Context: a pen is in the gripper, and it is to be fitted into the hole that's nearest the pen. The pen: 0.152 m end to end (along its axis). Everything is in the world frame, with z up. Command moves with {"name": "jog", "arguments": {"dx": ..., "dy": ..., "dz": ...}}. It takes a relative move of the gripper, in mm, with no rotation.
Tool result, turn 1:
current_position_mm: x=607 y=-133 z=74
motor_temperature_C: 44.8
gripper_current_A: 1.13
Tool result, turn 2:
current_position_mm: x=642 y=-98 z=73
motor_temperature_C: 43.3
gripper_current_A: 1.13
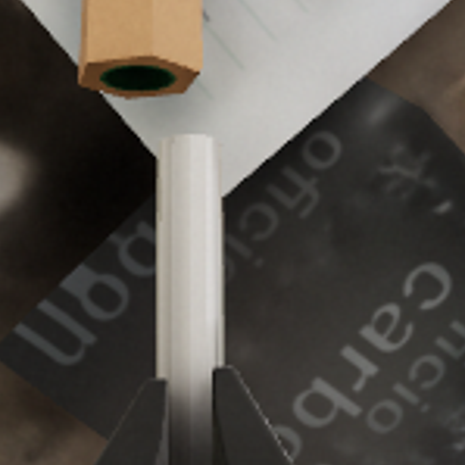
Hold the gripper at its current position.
{"name": "jog", "arguments": {"dx": 0, "dy": 0, "dz": 0}}
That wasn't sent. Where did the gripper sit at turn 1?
x=607 y=-133 z=74
